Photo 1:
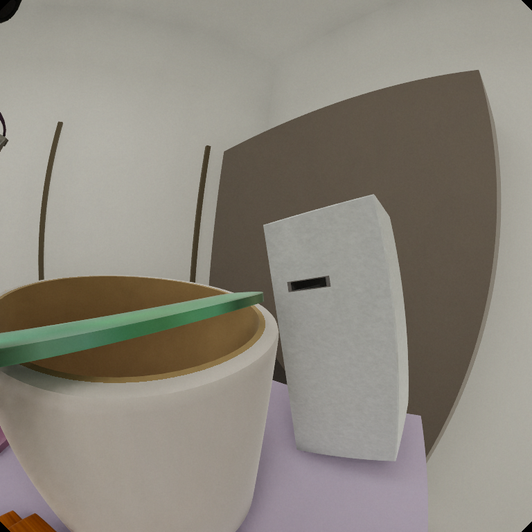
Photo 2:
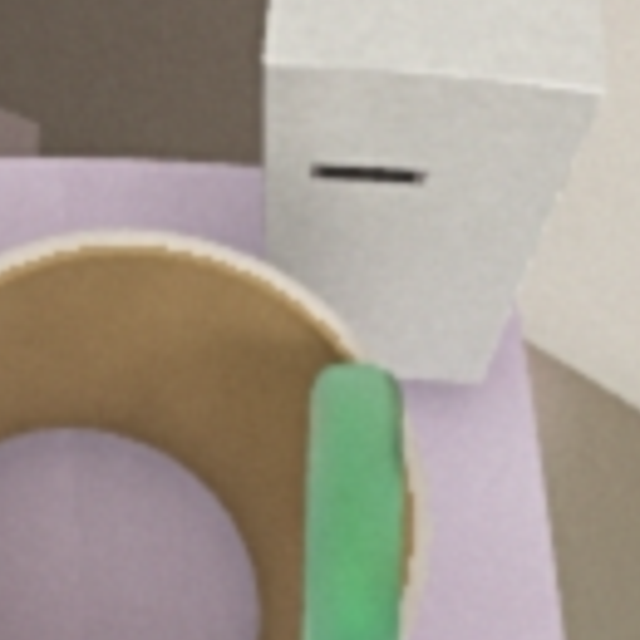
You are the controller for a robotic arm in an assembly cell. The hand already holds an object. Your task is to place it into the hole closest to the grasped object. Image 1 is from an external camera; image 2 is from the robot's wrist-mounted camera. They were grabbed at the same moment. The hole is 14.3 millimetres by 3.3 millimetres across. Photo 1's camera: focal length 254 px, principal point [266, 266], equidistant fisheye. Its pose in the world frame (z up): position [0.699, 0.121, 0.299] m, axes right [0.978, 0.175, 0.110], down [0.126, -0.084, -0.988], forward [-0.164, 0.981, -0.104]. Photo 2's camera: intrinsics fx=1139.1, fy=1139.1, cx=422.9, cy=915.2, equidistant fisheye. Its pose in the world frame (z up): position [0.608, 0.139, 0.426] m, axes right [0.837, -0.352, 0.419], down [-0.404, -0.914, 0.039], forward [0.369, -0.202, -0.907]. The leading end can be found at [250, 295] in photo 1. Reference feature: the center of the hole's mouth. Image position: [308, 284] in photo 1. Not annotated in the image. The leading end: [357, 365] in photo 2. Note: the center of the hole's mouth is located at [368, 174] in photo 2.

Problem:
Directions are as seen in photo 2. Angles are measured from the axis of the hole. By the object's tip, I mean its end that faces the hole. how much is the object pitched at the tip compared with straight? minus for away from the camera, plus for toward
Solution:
+2°

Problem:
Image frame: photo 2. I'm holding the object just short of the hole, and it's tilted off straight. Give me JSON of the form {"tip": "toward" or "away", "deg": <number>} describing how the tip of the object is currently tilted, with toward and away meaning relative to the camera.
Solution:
{"tip": "toward", "deg": 2}

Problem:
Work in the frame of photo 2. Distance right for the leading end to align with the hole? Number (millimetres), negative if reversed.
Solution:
0.4

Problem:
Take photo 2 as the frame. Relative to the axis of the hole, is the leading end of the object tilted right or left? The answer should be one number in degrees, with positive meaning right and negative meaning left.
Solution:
0

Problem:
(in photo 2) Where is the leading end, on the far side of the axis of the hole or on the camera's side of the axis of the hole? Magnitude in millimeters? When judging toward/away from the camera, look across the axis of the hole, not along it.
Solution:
Camera's side, 0.1 mm
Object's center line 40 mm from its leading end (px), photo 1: [94, 330]
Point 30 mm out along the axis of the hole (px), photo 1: [261, 294]
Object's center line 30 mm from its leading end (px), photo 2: [352, 564]
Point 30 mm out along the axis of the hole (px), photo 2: [361, 339]
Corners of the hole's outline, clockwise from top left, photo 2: [321, 166], [416, 171], [414, 183], [320, 177]
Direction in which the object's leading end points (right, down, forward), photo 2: [0.01, -1.00, -0.06]
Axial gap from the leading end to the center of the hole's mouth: 34.3 mm
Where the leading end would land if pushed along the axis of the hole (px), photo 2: [365, 173]
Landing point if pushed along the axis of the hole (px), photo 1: [307, 284]
